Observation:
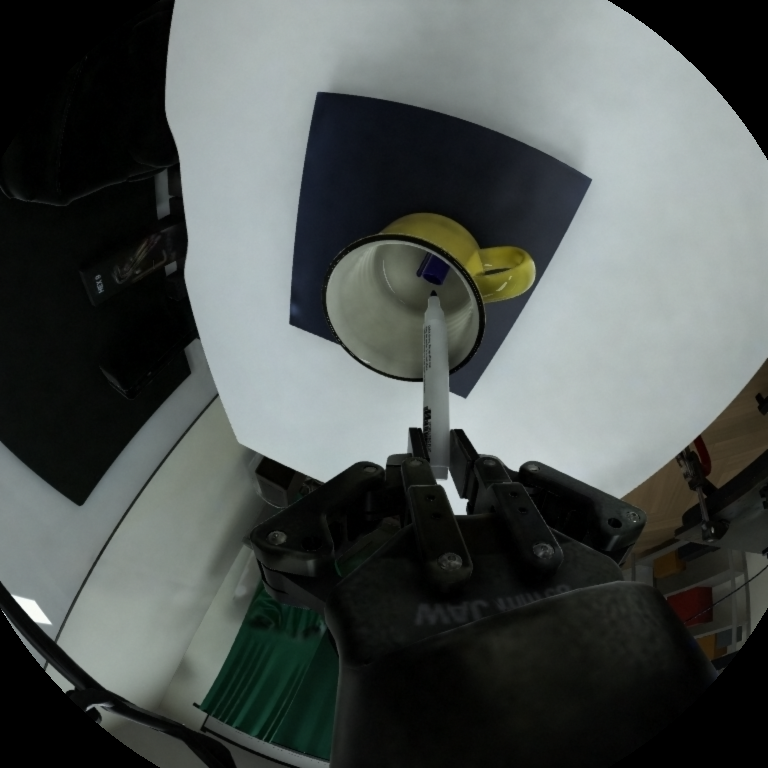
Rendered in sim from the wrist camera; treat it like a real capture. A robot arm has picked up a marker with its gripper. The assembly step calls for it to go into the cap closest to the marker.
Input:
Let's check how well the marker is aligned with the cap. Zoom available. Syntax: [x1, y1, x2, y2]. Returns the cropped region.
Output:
[390, 230, 490, 330]
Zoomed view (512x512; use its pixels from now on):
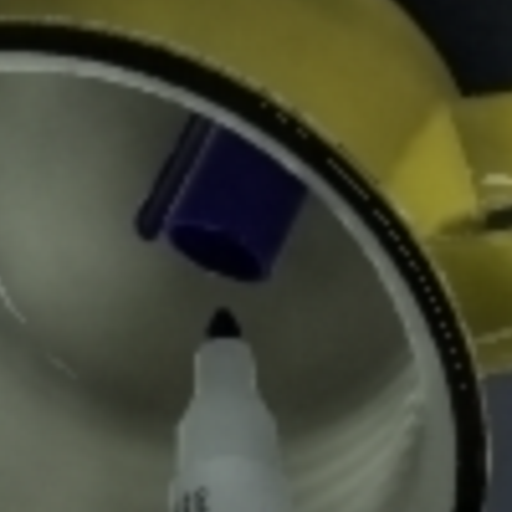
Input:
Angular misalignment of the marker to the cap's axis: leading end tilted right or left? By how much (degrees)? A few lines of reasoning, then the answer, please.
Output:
Leading end at (222, 309)
30 mm back along its center line: (229, 500)
If it were straight, that would be at (126, 507)
The difference has a component of 87.1 px right
At about 8.02 px/mm, that's 87.1 / 8.02 = 10.9 mm
Its back end leans asin(10.9 / 30) = 21° that way, so its leading end points left
So: left, 21°
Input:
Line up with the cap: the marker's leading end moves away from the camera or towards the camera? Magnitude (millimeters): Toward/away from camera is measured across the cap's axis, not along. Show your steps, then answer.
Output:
Leading end at (222, 309), cap at (215, 252)
Gap along the axis ≈ 5.6 mm
Pushed straight in, it lands at (239, 275)
Its miss has a component of 9.7 px away from the camera
Scale that way ≈ 2.81 px/mm
Offset = 9.7 / 2.81 = 3.5 mm
So: towards, 3.5 mm
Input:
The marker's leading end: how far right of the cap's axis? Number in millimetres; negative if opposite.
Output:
4.1
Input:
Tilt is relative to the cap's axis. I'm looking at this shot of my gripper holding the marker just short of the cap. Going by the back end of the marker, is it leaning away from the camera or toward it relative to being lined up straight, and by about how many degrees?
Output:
Toward the camera, 22°
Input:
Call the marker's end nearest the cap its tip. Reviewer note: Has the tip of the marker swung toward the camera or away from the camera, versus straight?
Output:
The tip has swung 22° away from the camera.
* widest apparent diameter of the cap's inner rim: 100 px
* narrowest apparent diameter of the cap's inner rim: 37 px
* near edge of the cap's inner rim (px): (223, 235)
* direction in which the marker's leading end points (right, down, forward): [0.05, -0.93, 0.37]
